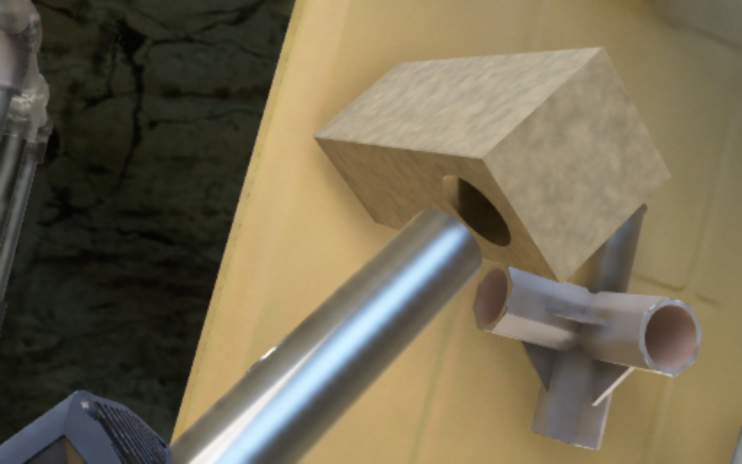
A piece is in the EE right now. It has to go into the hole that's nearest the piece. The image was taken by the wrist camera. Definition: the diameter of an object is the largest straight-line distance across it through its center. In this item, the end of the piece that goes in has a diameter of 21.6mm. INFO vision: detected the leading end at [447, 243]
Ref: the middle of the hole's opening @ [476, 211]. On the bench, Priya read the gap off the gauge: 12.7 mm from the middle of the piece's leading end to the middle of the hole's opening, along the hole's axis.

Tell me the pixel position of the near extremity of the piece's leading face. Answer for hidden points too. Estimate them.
[465, 225]
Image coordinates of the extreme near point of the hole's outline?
[488, 199]
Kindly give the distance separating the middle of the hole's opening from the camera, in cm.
21.5 cm
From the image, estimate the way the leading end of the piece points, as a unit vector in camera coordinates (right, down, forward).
[0.63, -0.57, 0.53]
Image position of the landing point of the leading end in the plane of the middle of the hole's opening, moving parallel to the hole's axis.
[481, 211]
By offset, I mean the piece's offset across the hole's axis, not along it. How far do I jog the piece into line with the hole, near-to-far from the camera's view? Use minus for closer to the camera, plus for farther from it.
+2.7 mm
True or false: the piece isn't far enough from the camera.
True
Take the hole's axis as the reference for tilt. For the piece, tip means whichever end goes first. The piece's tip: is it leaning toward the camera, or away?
away
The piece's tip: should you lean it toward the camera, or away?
toward
